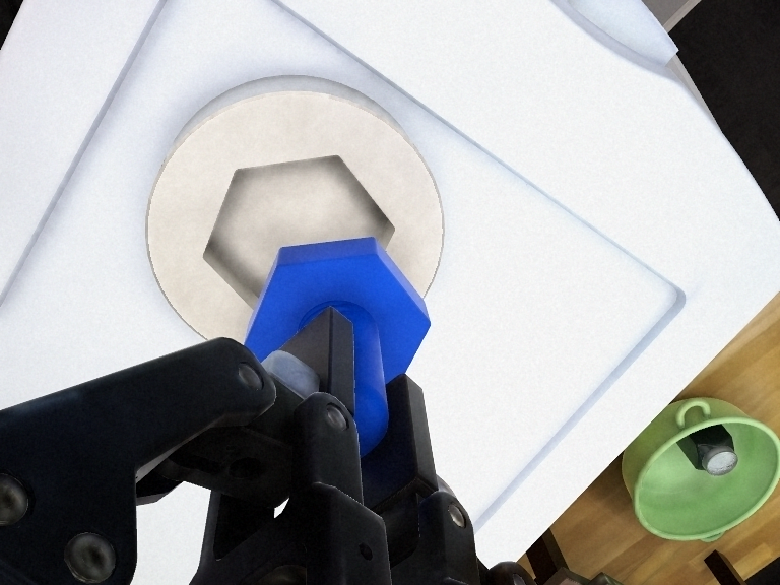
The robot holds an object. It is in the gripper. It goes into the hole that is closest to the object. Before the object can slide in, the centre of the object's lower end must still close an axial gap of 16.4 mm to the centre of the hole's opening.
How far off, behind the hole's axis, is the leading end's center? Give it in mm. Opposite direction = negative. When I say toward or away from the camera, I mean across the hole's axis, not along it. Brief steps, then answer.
Leading end at [337, 312], hole at [300, 242]
Gap along the axis ≈ 16.4 mm
Pushed straight in, it lands at [332, 287]
Its miss has a component of 48.9 px away from the viewer
Scale that way ≈ 2.95 px/mm
Offset = 48.9 / 2.95 = 16.6 mm
Answer: 16.6
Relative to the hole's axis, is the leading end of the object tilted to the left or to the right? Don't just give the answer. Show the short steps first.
Leading end at [337, 312]
10 mm back along its center line: [337, 329]
If it were straight, that would be at [340, 329]
The difference has a component of 2.6 px to the left
At about 3.57 px/mm, that's 2.6 / 3.57 = 0.7 mm
Its tail end leans asin(0.7 / 10) = 4° that way, so its leading end points to the right
Answer: Right
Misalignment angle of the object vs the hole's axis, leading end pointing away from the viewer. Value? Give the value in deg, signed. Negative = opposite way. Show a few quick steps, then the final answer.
Leading end at [337, 312]
10 mm back along its center line: [337, 329]
If it were straight, that would be at [340, 329]
The difference has a component of 1.1 px toward the viewer
At about 3.08 px/mm, that's 1.1 / 3.08 = 0.4 mm
Its tail end leans asin(0.4 / 10) = 2° that way, so its leading end points away from the viewer
Answer: 2
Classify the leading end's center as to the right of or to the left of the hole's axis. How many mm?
8.0 mm right
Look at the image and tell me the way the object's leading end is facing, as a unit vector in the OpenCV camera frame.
[-0.08, -0.43, 0.90]
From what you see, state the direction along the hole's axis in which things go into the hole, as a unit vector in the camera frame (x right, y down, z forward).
[-0.15, -0.45, 0.88]
